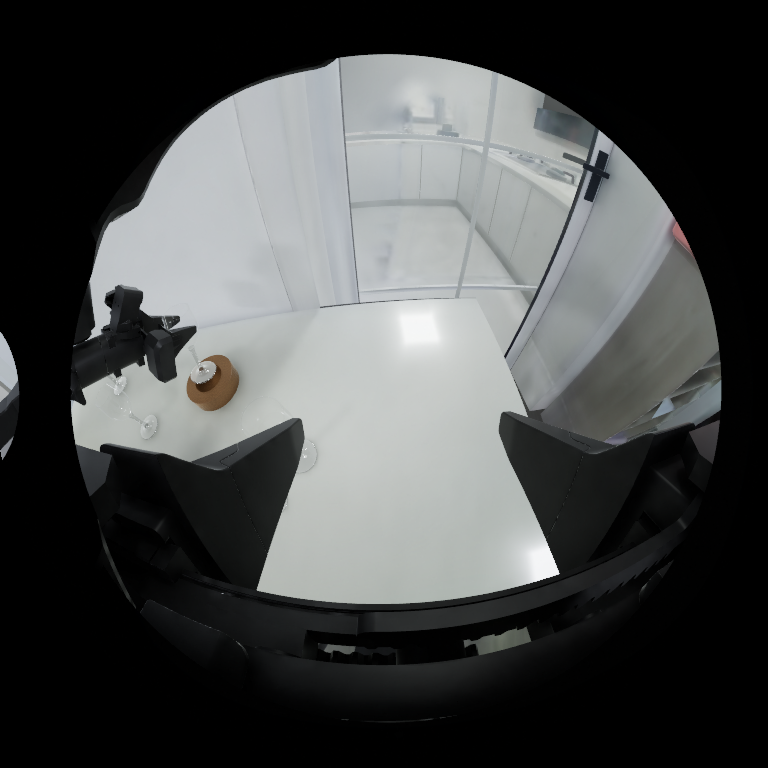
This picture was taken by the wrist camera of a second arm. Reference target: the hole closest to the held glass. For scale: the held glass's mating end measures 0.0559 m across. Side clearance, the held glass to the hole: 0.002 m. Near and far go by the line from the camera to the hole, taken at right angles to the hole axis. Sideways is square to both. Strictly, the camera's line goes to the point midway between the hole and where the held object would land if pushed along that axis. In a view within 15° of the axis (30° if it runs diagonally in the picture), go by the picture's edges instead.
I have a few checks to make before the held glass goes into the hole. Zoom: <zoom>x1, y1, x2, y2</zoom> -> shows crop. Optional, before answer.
<zoom>130, 300, 250, 420</zoom>
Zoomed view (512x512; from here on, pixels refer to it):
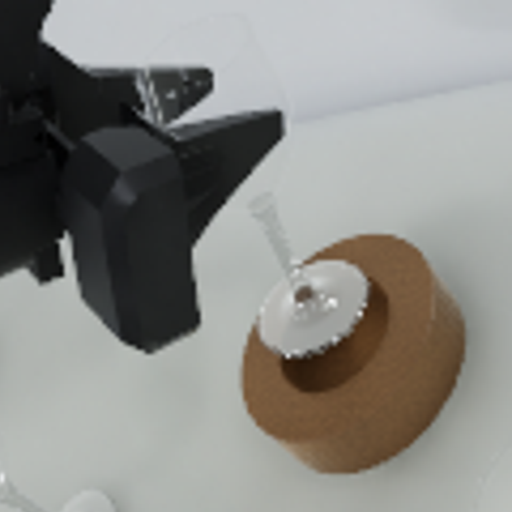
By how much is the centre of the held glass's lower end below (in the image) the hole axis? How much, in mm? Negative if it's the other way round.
-0.6
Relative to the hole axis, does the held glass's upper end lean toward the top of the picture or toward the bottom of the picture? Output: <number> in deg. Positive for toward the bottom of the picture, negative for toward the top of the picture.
-11
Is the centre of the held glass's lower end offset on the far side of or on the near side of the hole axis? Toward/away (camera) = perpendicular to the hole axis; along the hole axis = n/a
far side
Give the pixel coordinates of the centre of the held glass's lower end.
(313, 309)
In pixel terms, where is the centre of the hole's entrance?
(333, 332)
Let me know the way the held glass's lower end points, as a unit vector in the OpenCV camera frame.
[-0.10, 0.63, 0.77]
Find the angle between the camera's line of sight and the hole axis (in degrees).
48
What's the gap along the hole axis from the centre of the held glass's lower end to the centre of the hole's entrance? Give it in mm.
Can't tell exactly at this size: probably 0 to 47 mm. A closer look would settle it.
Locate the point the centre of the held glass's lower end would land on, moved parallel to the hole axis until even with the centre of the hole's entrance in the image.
(319, 316)
